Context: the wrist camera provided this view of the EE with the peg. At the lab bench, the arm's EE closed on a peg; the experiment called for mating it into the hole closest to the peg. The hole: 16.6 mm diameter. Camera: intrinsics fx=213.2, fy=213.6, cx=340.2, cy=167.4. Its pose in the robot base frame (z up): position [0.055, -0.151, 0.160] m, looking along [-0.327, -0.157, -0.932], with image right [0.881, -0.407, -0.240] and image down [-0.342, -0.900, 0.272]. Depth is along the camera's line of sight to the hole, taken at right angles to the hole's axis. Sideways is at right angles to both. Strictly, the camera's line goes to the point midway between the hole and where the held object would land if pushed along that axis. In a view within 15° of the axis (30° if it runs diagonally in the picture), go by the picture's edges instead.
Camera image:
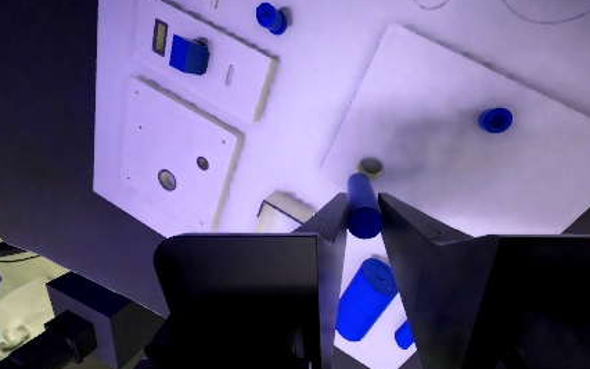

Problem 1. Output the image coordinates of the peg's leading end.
(358, 184)
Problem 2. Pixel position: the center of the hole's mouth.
(369, 168)
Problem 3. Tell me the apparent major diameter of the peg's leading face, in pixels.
24
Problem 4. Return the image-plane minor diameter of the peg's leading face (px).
23
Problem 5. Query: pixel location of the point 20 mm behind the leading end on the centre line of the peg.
(360, 196)
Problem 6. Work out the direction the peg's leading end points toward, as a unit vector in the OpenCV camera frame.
[0.03, -0.28, 0.96]
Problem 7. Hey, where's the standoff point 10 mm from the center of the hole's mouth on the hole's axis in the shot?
(368, 172)
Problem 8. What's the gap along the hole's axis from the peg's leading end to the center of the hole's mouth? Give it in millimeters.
Can't tell exactly at this size: probably 4 to 19 mm. A closer look would help.
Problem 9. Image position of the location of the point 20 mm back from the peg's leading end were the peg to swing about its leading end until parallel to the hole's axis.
(353, 196)
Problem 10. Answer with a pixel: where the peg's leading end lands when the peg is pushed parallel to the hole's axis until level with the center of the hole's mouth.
(360, 179)
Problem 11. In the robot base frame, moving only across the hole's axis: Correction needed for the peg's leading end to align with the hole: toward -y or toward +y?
+y
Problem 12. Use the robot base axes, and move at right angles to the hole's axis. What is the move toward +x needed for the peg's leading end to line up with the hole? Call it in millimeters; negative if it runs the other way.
9
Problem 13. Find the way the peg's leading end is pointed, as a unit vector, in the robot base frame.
[-0.20, 0.09, -0.98]
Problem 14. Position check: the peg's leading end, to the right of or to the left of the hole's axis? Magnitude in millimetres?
3 mm left
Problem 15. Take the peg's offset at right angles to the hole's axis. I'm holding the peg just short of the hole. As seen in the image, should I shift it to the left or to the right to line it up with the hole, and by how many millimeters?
To the right, 3 mm
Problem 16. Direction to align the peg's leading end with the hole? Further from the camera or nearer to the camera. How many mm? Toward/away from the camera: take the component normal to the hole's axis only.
10 mm nearer
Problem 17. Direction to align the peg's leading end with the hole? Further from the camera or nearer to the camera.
Nearer
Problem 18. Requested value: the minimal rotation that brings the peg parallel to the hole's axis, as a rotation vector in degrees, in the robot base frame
[-5, -11, 0]
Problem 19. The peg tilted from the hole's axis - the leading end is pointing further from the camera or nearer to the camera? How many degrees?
5° further
